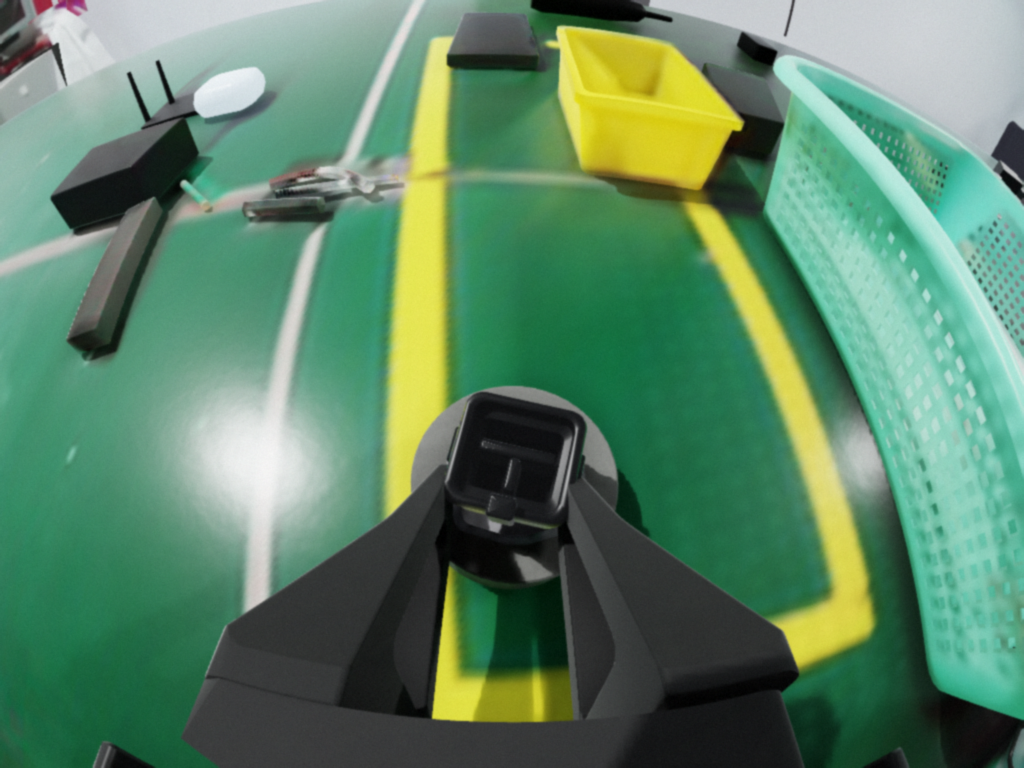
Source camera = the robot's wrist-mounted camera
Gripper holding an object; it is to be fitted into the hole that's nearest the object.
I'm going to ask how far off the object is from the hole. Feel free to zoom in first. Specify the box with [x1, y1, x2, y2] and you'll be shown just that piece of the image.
[410, 370, 660, 620]
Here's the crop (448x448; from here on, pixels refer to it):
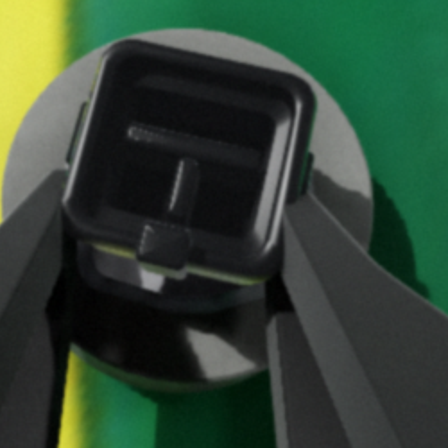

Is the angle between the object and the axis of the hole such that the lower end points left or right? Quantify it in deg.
4° right

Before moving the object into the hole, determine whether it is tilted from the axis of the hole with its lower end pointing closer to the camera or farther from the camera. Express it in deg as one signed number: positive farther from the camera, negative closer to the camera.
7

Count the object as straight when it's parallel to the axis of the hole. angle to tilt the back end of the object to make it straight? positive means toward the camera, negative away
-7°

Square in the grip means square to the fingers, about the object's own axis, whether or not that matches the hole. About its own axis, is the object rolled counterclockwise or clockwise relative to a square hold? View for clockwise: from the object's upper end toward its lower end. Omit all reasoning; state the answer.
Clockwise

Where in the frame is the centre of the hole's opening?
(190, 192)

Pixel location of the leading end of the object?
(191, 189)

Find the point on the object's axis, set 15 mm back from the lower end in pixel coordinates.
(190, 168)

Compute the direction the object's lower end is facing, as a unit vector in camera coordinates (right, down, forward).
[0.02, 0.39, 0.92]

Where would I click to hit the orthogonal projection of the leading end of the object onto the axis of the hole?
(192, 185)

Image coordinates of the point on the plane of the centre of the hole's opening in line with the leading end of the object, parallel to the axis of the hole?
(189, 196)
